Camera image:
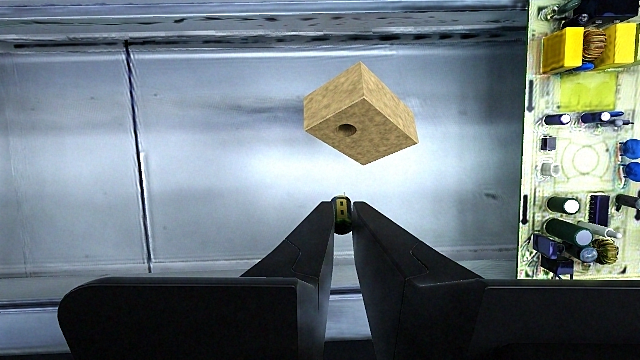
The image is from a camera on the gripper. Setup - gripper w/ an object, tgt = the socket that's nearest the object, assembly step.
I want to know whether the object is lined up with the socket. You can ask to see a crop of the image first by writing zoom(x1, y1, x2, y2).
zoom(240, 60, 440, 260)
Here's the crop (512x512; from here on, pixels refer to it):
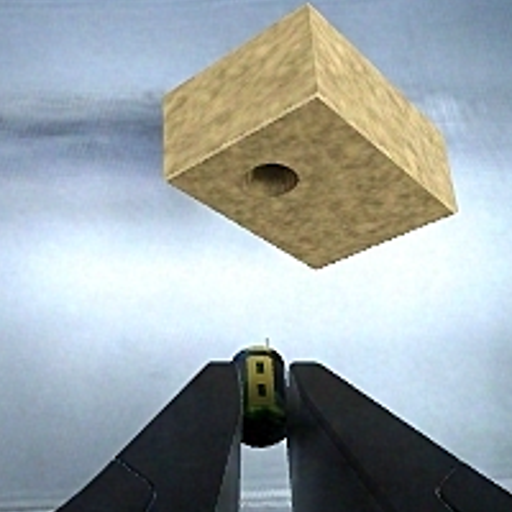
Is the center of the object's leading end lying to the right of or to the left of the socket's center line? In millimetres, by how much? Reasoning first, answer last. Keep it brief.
Leading end at (256, 347), socket at (269, 181)
Gap along the axis ≈ 30.8 mm
Pushed straight in, it lands at (246, 182)
Its miss has a component of 23.4 px to the left
Scale that way ≈ 5.84 px/mm
Offset = 23.4 / 5.84 = 4.0 mm
Final answer: 4.0 mm left
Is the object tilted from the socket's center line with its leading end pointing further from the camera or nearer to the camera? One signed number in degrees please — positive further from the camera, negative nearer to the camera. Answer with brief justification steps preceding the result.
If it were straight, the object would be seen about 67° from end-on
It's seen about 41° from end-on
Its rear end leans 67 - 41 = 26° nearer to the camera, so its leading end points further from the camera
Final answer: 26
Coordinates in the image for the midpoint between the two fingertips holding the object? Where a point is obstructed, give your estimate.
(255, 398)
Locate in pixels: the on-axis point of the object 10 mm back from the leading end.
(258, 392)
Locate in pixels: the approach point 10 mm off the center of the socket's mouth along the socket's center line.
(273, 231)
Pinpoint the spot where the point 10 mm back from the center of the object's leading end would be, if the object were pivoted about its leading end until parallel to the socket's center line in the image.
(260, 408)
